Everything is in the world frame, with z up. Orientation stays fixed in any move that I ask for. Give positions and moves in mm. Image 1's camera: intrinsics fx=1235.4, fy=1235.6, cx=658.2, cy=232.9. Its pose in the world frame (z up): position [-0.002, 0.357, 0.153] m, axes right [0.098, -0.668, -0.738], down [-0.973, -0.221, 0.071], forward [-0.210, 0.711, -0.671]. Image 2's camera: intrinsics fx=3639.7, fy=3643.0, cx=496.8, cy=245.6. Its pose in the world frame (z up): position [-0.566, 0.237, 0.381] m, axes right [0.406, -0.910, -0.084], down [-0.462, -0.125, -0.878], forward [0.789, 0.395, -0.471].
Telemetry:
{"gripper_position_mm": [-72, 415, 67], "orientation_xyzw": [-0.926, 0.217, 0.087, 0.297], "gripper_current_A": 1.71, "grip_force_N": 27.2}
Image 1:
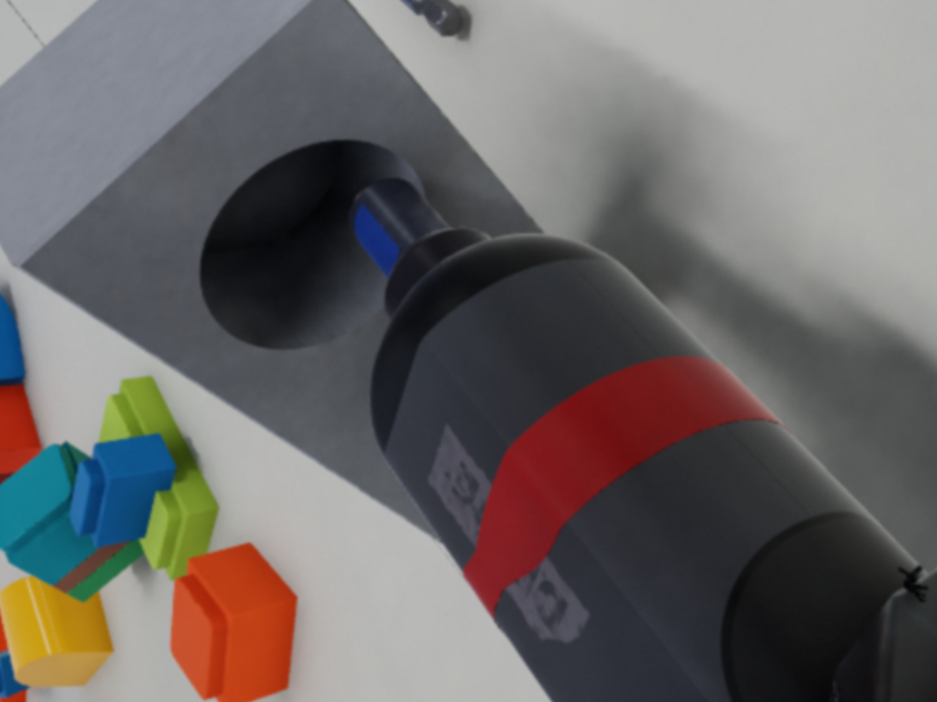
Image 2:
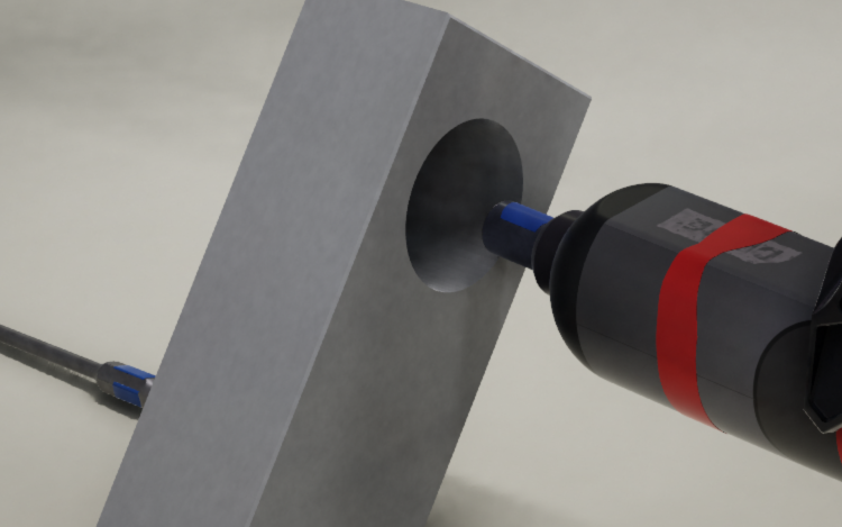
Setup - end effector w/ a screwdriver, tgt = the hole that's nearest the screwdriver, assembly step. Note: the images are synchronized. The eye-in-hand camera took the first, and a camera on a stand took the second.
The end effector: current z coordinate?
67 mm
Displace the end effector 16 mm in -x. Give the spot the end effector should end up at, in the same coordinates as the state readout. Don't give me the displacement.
[-88, 415, 67]
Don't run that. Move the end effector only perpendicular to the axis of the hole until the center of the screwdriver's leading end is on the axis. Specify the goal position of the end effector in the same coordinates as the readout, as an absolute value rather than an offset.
[-78, 417, 74]
